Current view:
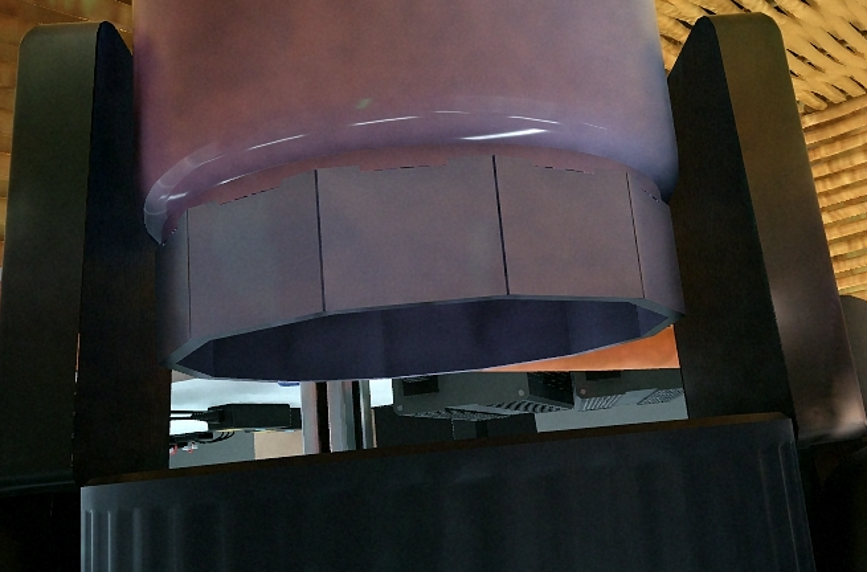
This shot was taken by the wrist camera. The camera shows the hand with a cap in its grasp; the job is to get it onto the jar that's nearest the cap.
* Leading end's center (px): x=445, y=445
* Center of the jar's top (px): x=428, y=350
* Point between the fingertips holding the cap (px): x=404, y=59
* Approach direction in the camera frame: [-0.10, -0.97, 0.21]
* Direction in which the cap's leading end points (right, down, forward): [-0.09, -0.98, 0.19]
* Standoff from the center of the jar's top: 8.8 mm
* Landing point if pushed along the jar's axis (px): x=435, y=336

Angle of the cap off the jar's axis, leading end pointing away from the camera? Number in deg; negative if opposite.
-1

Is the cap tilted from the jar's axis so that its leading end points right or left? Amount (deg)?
Right, 1°

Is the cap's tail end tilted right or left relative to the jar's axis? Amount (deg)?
Left, 1°

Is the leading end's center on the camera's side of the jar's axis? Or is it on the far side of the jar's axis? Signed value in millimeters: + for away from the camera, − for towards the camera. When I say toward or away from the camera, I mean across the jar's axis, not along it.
-7.9

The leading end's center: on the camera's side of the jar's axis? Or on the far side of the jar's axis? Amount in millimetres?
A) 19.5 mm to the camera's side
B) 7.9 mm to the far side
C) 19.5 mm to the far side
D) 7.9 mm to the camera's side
D
